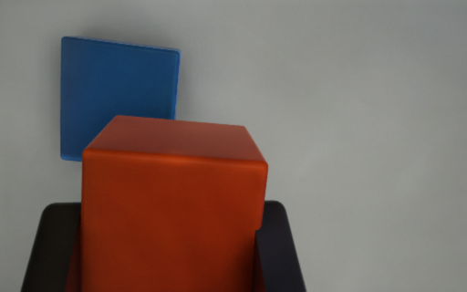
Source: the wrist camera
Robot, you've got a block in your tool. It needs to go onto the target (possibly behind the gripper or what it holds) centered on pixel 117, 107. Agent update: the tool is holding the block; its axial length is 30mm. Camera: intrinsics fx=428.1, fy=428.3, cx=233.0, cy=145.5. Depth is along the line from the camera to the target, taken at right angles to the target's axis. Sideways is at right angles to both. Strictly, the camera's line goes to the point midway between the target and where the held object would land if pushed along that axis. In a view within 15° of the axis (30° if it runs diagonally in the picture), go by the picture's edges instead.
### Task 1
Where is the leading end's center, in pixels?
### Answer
(176, 183)

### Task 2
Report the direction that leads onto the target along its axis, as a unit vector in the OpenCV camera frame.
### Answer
[-0.09, -0.27, 0.96]

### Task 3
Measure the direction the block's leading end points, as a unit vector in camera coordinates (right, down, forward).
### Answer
[-0.10, -0.25, 0.96]

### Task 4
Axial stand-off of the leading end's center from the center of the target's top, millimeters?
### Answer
Hard to tell when looking along the axis: probably 16 to 29 mm. A look from the side would settle it.

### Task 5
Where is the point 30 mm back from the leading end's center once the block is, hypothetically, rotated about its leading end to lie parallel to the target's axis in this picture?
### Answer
(169, 248)

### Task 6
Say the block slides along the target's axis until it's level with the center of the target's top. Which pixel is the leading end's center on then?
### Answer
(179, 156)

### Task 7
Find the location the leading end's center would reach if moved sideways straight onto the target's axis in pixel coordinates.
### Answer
(101, 124)

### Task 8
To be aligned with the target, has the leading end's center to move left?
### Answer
yes

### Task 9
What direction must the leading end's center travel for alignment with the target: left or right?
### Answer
left

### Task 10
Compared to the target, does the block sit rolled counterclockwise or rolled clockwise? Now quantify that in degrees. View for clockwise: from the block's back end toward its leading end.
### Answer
counterclockwise, 0.6°

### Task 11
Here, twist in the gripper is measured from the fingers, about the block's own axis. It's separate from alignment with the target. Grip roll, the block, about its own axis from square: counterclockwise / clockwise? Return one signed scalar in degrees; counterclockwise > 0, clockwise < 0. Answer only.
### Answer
-3.7

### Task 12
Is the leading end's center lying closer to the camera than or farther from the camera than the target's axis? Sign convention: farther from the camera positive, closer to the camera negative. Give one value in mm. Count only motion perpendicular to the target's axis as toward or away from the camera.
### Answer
6.1

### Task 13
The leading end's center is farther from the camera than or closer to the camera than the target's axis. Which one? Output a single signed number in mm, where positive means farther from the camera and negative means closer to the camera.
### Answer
6.1

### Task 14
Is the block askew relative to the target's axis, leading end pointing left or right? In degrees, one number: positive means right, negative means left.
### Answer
0.0

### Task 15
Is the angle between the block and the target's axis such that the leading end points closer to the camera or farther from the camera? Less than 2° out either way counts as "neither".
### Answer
neither

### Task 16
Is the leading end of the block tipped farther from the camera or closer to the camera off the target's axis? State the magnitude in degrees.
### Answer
farther, 1.4°
